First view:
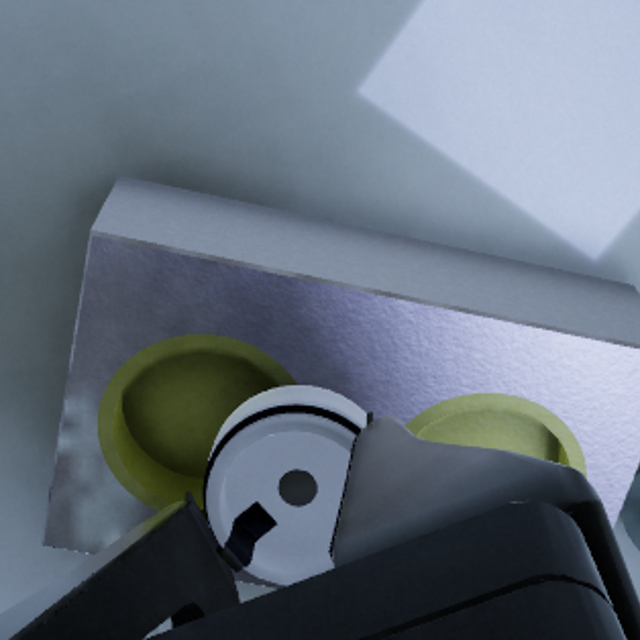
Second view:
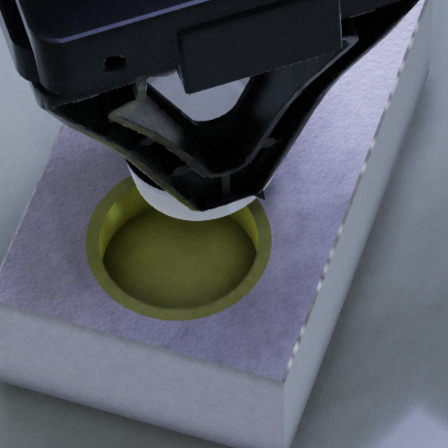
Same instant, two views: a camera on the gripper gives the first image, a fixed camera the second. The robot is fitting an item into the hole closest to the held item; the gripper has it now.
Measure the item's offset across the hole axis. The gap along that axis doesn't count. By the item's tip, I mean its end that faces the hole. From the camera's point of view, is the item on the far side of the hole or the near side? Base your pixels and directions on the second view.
The far side
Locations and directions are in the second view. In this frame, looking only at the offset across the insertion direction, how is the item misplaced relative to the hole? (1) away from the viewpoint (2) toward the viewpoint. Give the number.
1
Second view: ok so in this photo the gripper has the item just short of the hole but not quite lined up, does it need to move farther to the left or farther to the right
farther to the left
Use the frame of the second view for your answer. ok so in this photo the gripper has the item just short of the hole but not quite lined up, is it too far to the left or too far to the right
too far to the right
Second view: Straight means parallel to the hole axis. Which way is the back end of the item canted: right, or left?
It's canted left.
